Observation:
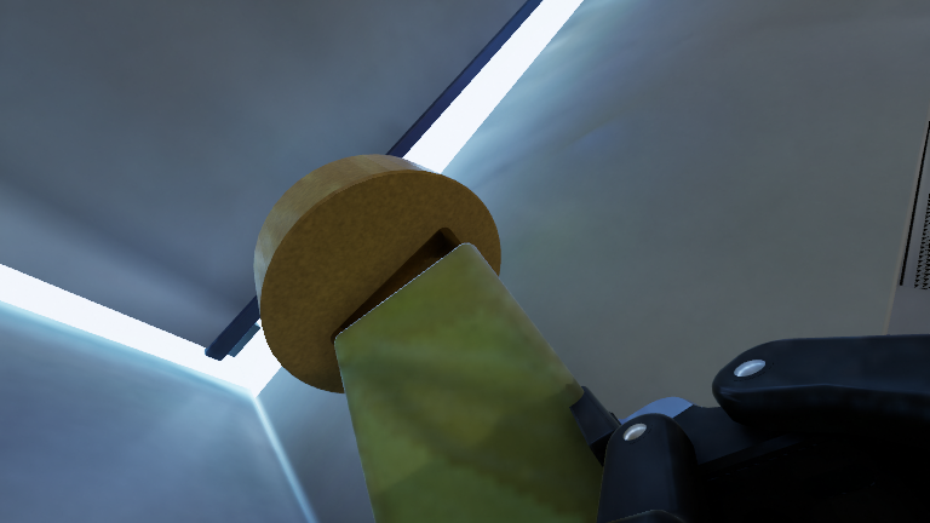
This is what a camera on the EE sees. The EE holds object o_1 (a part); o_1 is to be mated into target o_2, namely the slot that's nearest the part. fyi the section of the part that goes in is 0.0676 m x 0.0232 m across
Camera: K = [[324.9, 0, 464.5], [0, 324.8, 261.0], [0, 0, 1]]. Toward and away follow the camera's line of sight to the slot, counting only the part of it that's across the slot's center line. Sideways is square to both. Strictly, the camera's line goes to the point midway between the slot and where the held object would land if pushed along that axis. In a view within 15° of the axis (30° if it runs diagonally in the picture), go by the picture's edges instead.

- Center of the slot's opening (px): (404, 295)
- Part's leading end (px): (411, 298)
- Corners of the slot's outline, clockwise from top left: (325, 340), (445, 222), (471, 257), (366, 363)
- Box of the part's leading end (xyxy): [331, 237, 483, 351]
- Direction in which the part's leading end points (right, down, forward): [-0.44, -0.63, 0.64]
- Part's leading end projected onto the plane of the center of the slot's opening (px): (401, 286)
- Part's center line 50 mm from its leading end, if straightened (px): (481, 379)
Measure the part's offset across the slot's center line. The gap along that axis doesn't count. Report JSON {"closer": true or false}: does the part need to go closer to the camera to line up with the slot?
{"closer": false}
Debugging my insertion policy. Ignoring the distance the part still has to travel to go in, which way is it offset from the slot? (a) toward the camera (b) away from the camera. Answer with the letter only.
a
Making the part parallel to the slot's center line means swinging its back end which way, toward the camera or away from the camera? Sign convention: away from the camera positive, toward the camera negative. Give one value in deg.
-10
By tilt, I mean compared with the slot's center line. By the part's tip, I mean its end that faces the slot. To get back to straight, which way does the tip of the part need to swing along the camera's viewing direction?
Away from the camera
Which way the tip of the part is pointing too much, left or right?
It points too much to the right.
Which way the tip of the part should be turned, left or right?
It should be turned to the left.
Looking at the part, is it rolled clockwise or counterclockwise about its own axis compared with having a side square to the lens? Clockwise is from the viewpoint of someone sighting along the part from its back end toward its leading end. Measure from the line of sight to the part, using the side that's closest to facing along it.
Counterclockwise
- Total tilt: 15°
